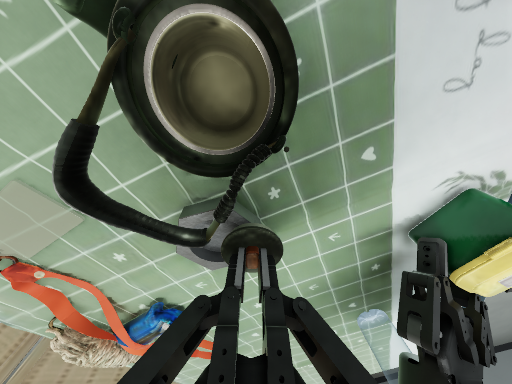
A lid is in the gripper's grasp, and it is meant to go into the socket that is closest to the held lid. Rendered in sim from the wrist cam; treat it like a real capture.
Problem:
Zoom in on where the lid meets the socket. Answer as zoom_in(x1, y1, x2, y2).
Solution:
zoom_in(160, 130, 350, 320)
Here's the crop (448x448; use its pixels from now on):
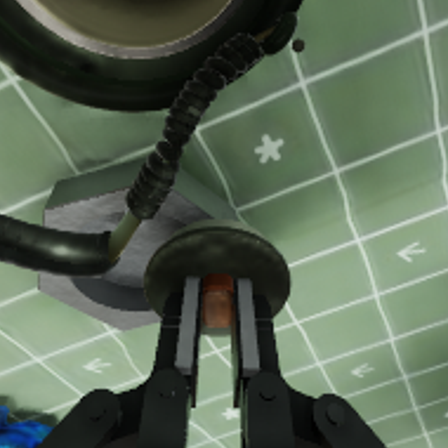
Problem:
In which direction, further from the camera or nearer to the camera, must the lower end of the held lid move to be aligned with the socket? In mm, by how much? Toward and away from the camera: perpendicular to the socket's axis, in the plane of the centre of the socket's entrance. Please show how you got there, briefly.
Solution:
Leading end at [217, 263], socket at [138, 265]
Gap along the axis ≈ 4.0 mm
Pushed straight in, it lands at [217, 256]
Its miss has a component of 7.4 px nearer to the camera
Scale that way ≈ 1.67 px/mm
Offset = 7.4 / 1.67 = 4.4 mm
Final answer: further, 4.4 mm
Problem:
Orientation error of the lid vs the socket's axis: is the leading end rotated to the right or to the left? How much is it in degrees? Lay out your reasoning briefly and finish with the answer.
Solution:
Leading end at [217, 263]
20 mm back along its center line: [217, 301]
If it were straight, that would be at [221, 302]
The difference has a component of 4.6 px to the left
At about 2.59 px/mm, that's 4.6 / 2.59 = 1.8 mm
Its back end leans asin(1.8 / 20) = 5° that way, so its leading end points to the right
Final answer: right, 5°
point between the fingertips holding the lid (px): [217, 308]
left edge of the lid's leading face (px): [160, 260]
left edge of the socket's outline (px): [65, 266]
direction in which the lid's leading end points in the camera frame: [-0.01, -0.48, 0.88]
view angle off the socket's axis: 47°
